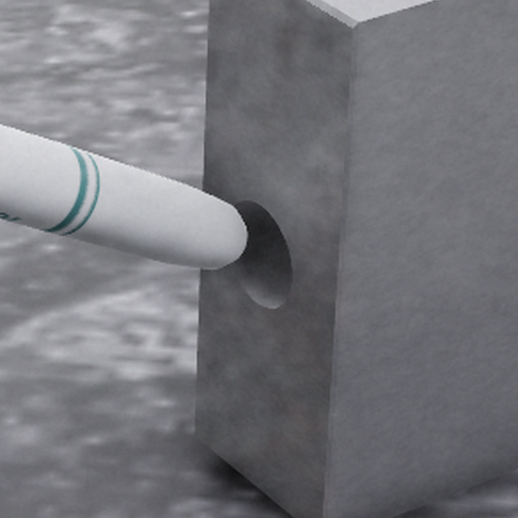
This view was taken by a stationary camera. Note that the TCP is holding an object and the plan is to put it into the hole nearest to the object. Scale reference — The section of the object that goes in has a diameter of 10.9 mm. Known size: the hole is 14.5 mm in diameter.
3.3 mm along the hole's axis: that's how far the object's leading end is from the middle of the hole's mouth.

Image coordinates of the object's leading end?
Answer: (232, 240)
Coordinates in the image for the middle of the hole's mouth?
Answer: (258, 254)
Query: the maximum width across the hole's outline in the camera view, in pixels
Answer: 112 px
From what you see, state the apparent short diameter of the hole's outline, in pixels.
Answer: 59 px
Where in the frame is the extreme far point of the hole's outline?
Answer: (230, 263)
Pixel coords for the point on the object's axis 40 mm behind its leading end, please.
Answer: (8, 173)
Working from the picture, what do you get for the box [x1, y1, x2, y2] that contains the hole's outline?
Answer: [225, 200, 292, 308]
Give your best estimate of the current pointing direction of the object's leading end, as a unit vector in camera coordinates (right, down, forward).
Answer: [0.75, 0.21, 0.63]
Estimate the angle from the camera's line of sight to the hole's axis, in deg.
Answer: 58.4°
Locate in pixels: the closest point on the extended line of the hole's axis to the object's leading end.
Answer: (237, 261)
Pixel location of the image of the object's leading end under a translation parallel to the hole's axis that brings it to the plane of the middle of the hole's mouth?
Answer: (253, 234)
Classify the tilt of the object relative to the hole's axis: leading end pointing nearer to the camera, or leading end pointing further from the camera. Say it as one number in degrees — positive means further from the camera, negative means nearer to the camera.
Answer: 20.2
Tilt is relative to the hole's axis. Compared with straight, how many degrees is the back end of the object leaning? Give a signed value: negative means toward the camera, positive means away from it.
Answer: -20.2°
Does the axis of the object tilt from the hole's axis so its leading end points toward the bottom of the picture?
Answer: Yes
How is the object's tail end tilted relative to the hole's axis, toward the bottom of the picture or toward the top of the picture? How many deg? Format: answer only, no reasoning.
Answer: Up, 23.7°
